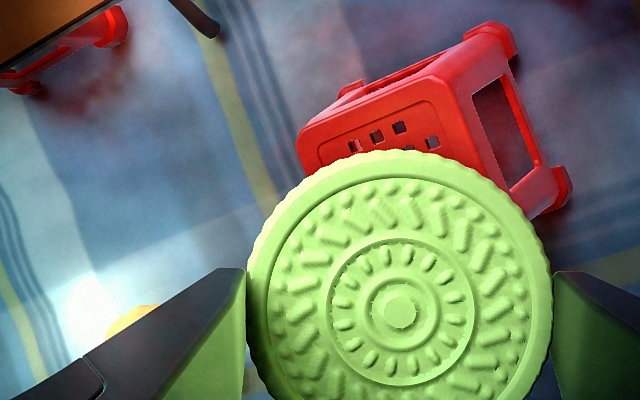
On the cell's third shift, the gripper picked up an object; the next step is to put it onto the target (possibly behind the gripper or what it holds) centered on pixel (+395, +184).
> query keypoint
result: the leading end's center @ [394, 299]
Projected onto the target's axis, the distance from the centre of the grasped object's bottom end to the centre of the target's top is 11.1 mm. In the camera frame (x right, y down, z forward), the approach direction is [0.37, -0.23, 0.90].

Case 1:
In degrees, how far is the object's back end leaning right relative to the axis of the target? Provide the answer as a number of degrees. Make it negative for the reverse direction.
21

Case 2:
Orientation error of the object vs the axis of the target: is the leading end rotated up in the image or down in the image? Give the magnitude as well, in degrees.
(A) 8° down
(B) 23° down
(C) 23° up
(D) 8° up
A

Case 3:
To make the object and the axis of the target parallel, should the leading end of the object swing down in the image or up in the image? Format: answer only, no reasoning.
up

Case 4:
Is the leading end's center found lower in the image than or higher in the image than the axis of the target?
lower

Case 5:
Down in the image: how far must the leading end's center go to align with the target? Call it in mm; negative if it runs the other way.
-15
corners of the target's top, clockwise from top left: [285, 133], [443, 63], [515, 240], [352, 291]
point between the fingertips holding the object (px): [387, 304]
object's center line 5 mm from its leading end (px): [398, 308]
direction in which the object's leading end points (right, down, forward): [0.00, -0.10, 0.99]
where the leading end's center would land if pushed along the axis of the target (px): [414, 276]
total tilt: 23°
